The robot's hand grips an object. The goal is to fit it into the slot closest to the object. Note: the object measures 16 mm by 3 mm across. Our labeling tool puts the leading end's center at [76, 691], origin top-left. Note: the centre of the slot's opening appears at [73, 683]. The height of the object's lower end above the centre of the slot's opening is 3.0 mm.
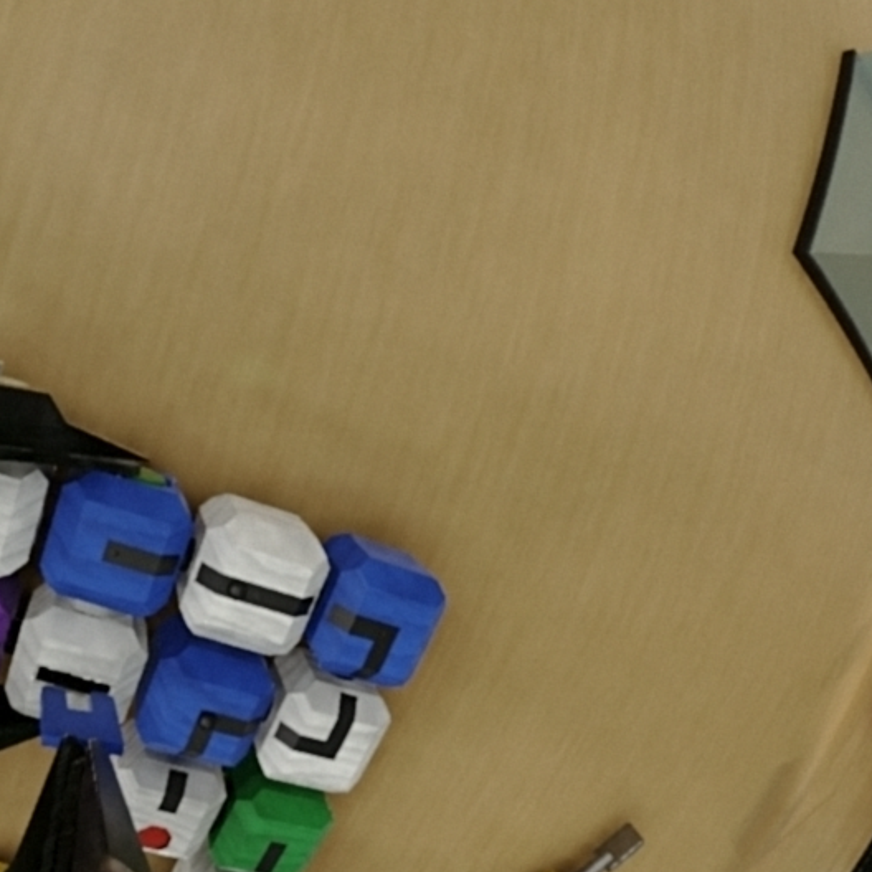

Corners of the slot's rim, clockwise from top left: [39, 666], [111, 686], [106, 700], [34, 680]
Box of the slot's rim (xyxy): [34, 666, 111, 700]
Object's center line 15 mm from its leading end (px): [80, 726]
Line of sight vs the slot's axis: 29°
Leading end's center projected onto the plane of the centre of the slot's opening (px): [77, 684]

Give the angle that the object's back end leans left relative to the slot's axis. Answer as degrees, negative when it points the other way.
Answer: -7

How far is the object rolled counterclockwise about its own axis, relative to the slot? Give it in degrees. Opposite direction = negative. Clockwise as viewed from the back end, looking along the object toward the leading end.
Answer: 5

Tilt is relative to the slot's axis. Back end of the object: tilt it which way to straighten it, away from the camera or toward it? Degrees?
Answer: Away from the camera, 2°
